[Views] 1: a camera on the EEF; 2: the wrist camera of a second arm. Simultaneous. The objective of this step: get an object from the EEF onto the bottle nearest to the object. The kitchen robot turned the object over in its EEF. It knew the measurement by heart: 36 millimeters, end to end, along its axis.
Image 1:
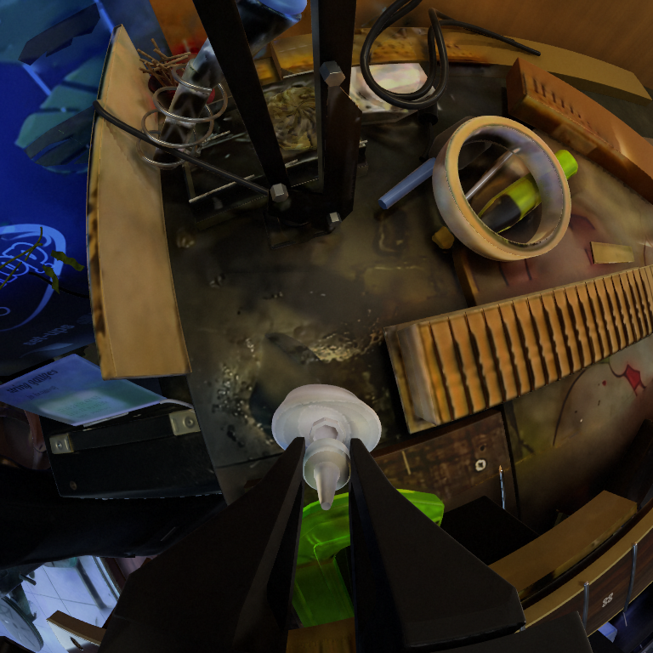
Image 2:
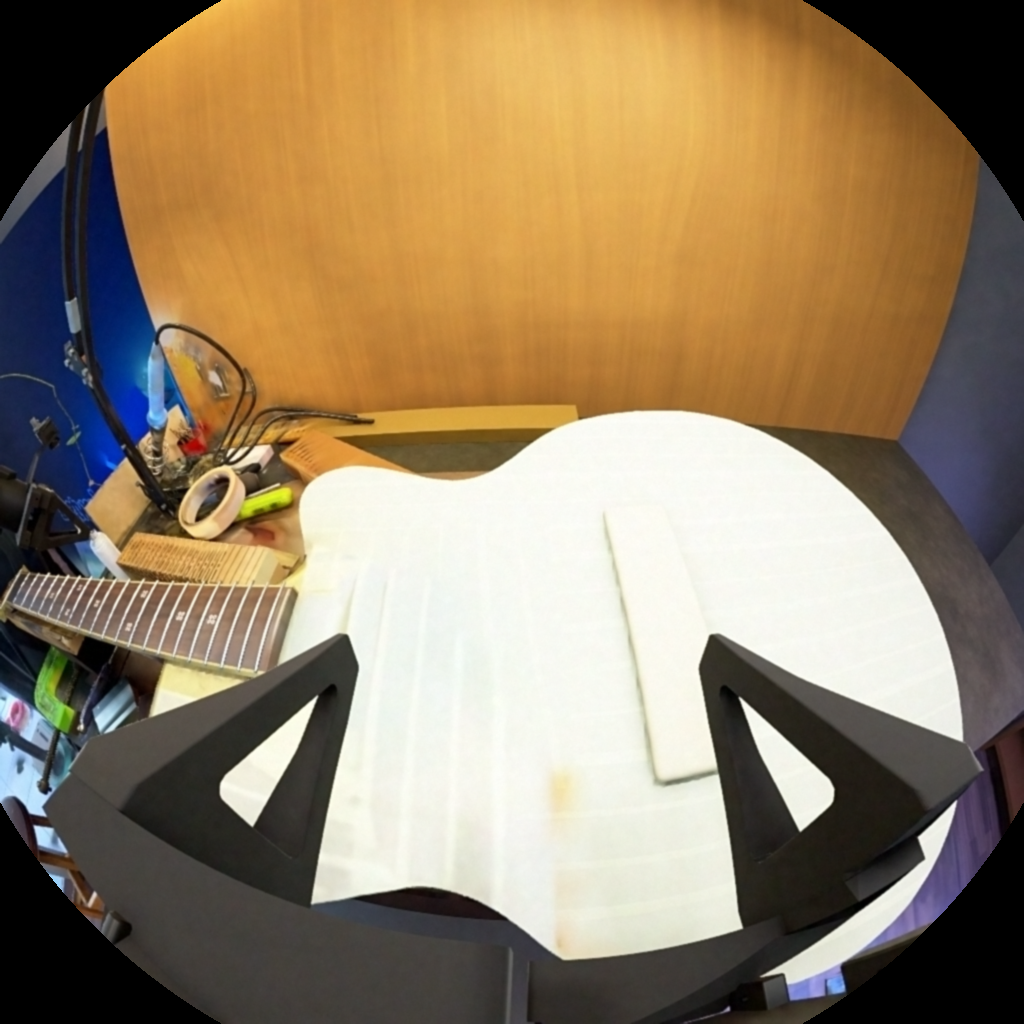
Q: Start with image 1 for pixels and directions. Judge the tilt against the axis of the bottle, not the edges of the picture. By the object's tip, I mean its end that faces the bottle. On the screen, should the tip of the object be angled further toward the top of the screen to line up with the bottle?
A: No

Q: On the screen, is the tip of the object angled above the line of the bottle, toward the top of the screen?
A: Yes

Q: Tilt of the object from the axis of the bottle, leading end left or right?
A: right

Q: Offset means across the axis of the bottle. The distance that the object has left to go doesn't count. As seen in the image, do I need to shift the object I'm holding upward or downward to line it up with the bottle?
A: upward
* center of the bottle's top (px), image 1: (326, 437)
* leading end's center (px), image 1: (327, 459)
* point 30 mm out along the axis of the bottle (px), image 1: (329, 462)
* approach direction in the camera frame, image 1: [-0.03, 0.11, 0.99]
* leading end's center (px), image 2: (87, 536)
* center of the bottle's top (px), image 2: (91, 532)
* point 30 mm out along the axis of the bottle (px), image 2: (78, 515)
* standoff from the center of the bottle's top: 2 mm
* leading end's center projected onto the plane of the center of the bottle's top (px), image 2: (88, 537)
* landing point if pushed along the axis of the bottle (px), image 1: (327, 458)

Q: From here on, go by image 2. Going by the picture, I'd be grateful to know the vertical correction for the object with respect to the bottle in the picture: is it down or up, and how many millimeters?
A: Up, 8 mm

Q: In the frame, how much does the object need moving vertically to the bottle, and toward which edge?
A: 8 mm, toward the top edge
